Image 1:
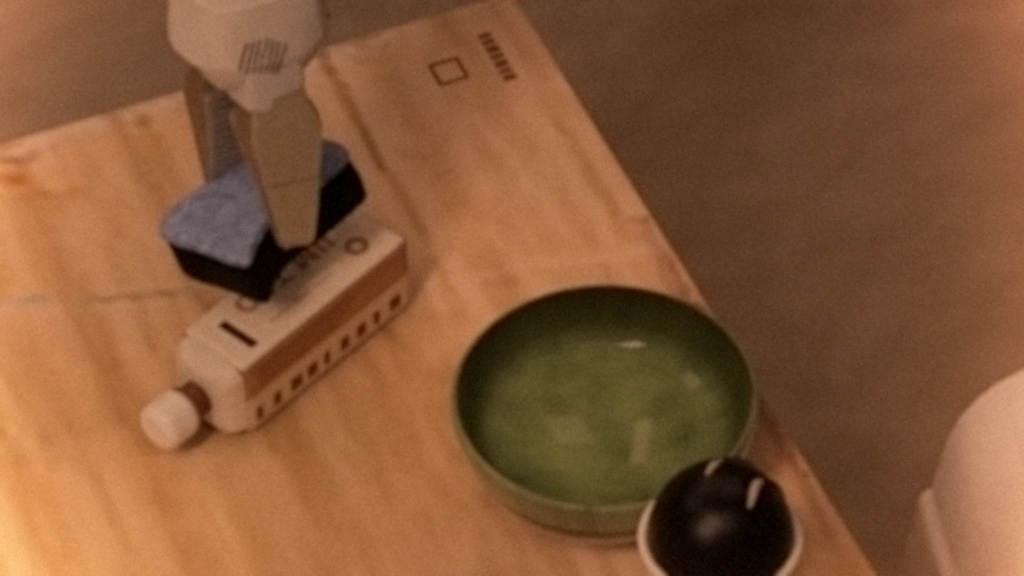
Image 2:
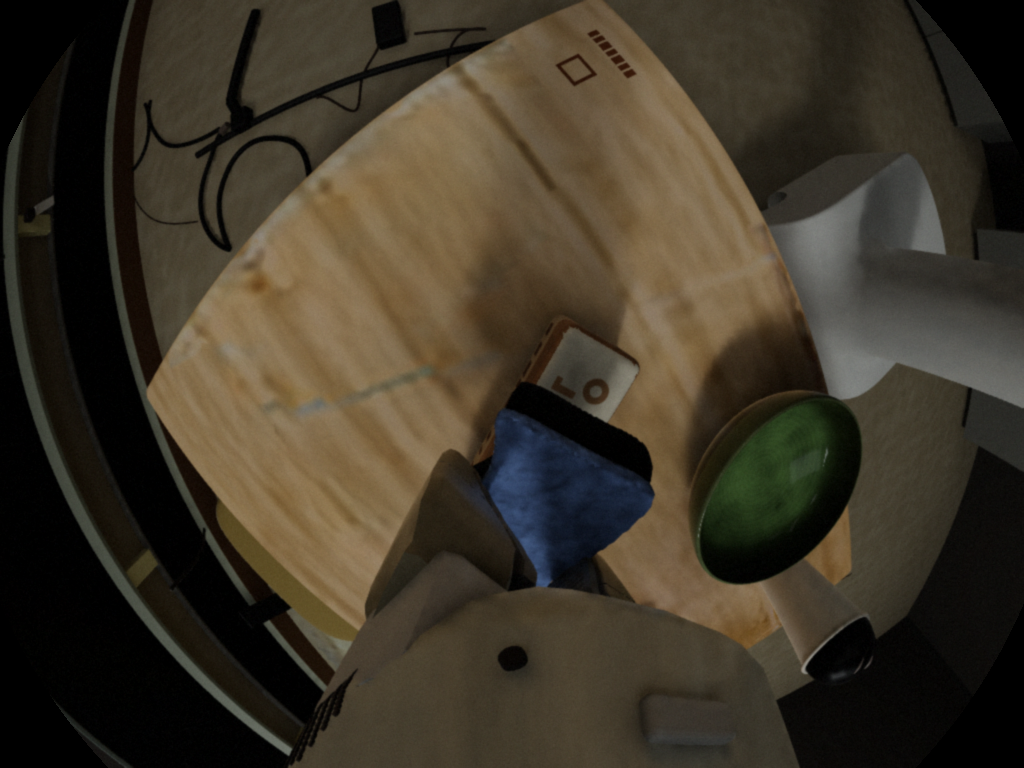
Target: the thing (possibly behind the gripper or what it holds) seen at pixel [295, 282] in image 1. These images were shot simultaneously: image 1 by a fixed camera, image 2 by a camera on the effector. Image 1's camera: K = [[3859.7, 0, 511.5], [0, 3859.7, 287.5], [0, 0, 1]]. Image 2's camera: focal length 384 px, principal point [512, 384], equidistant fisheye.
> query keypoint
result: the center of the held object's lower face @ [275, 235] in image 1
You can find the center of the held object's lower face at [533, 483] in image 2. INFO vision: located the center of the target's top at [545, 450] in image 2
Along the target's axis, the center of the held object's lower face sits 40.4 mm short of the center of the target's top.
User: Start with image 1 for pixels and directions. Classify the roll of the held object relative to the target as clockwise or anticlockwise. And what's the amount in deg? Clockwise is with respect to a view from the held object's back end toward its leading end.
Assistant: 1 degree anticlockwise
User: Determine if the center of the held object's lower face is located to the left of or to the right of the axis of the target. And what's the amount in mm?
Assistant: 9.5 mm left
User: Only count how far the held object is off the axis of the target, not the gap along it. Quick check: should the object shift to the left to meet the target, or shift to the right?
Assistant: It should shift to the right.
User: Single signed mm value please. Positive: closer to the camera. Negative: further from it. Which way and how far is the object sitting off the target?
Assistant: -3.7
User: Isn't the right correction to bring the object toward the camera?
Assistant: Yes
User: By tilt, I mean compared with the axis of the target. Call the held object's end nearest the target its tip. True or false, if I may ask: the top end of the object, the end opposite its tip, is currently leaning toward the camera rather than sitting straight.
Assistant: False
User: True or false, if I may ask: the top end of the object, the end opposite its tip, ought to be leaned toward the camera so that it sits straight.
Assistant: True
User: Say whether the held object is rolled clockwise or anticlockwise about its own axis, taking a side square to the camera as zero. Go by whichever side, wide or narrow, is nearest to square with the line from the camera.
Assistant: Anticlockwise
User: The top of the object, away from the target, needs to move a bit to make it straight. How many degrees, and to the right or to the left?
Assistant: 16° to the right
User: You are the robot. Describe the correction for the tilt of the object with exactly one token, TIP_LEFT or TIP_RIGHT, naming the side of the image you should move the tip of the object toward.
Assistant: TIP_LEFT
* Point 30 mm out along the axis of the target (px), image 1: [292, 249]
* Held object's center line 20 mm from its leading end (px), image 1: [264, 213]
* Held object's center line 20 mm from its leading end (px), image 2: [524, 505]
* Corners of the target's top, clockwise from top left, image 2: [571, 328], [640, 369], [523, 544], [459, 518]
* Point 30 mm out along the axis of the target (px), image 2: [550, 474]
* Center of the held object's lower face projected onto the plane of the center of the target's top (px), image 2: [529, 450]
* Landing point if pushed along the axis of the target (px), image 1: [280, 279]
